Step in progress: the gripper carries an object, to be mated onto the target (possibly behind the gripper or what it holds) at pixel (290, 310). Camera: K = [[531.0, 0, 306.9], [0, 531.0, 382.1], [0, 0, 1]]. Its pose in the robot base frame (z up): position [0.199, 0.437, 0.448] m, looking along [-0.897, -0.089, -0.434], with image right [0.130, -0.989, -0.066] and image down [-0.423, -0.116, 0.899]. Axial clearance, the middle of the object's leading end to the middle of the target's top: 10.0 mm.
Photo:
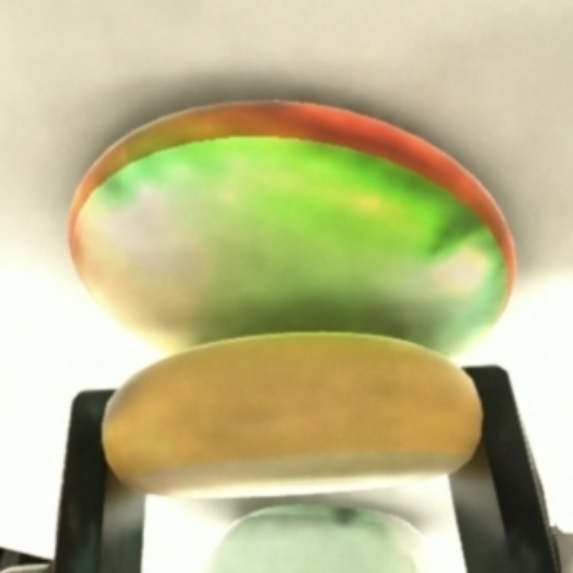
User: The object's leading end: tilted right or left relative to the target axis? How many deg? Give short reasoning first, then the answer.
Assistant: Leading end at (292, 378)
10 mm back along its center line: (296, 434)
If it were straight, that would be at (288, 431)
The difference has a component of 8.7 px right
At about 5.89 px/mm, that's 8.7 / 5.89 = 1.5 mm
Its back end leans asin(1.5 / 10) = 9° that way, so its leading end points left
Answer: 9° left
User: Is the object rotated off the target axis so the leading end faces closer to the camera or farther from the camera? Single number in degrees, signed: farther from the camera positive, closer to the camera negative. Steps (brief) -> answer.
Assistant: Leading end at (292, 378)
10 mm back along its center line: (296, 434)
If it were straight, that would be at (288, 431)
The difference has a component of 4.1 px farther from the camera
At about 2.04 px/mm, that's 4.1 / 2.04 = 2.0 mm
Its back end leans asin(2.0 / 10) = 12° that way, so its leading end points closer to the camera
Answer: -12
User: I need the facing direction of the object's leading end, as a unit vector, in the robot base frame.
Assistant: [0.19, 0.16, -0.97]
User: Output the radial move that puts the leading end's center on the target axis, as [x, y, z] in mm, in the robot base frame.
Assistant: [6.3, 1.8, 0.0]
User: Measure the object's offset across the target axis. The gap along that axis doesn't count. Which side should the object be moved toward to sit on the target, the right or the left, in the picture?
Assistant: left
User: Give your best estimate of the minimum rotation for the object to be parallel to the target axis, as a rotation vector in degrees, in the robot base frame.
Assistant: [-9, 11, 0]
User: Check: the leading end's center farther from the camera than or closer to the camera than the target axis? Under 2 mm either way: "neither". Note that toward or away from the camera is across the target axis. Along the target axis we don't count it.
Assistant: Farther
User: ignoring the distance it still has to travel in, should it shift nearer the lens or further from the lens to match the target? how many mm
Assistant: nearer the lens, 6.4 mm
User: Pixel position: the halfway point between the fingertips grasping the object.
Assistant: (293, 380)
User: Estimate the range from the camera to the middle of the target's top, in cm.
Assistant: 9.3 cm
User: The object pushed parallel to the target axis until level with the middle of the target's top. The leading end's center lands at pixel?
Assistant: (296, 330)
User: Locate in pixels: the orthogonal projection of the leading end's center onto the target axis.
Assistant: (285, 360)
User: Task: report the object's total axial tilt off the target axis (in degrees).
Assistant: 14
